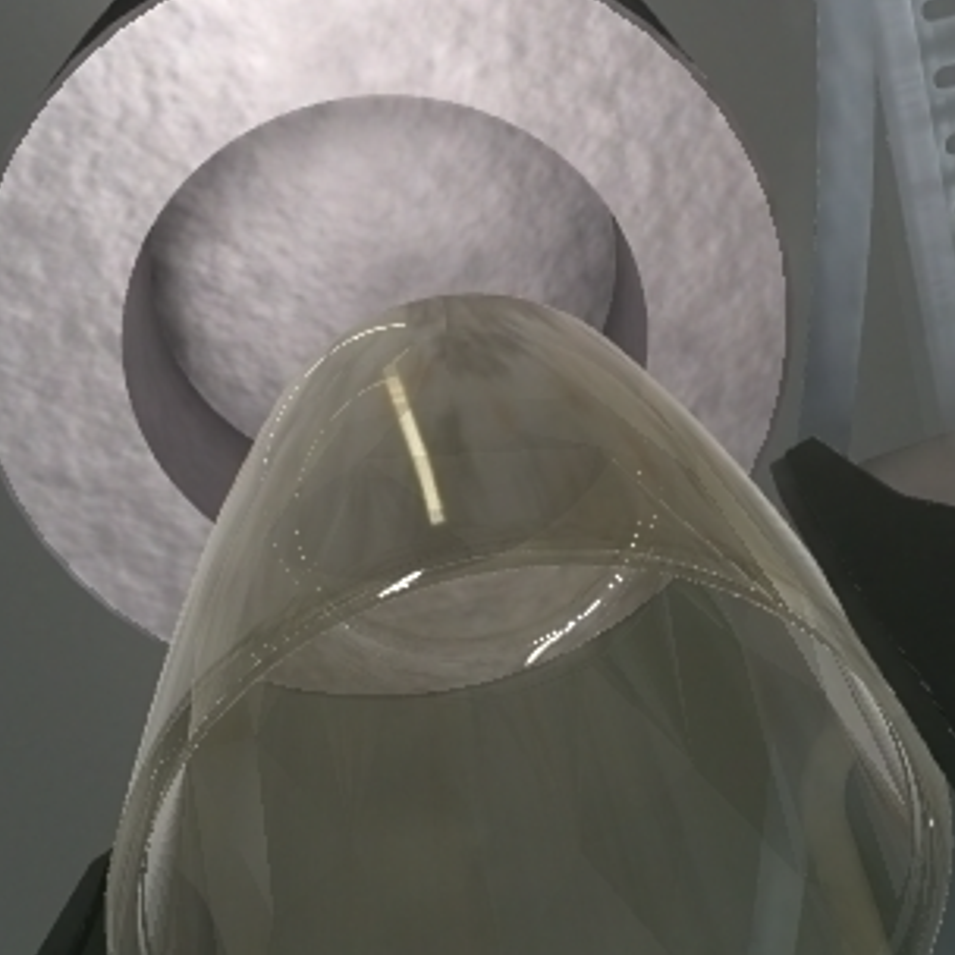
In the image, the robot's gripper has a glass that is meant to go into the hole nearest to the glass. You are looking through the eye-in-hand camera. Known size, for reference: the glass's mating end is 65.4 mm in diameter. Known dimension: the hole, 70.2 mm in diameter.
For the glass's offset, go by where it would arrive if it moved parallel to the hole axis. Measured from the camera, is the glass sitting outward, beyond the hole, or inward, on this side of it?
Outward
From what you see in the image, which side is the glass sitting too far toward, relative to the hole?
The right
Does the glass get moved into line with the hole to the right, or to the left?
left
